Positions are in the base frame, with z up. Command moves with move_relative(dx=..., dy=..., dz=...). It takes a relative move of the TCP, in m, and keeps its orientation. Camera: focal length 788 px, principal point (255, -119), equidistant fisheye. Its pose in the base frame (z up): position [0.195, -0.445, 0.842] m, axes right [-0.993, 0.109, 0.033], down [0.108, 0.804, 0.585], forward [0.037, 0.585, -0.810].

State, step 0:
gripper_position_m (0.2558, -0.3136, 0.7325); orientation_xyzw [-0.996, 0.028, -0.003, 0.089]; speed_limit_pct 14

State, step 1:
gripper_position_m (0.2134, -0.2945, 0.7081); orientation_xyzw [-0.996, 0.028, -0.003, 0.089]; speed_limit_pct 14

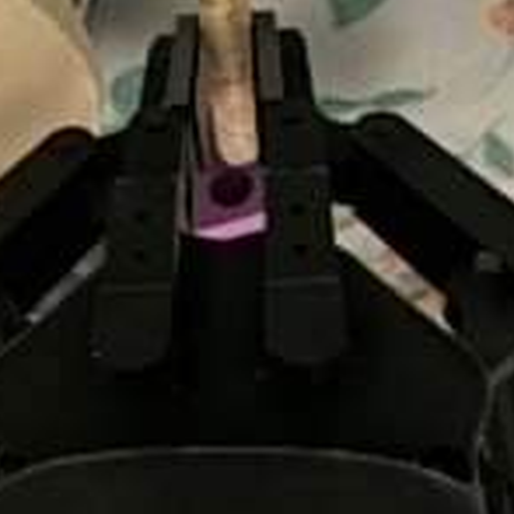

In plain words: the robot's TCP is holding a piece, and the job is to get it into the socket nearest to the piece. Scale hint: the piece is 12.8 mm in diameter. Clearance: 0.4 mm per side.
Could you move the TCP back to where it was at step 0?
move_relative(dx=0.0424, dy=-0.0191, dz=0.0244)
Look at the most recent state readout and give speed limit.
14%
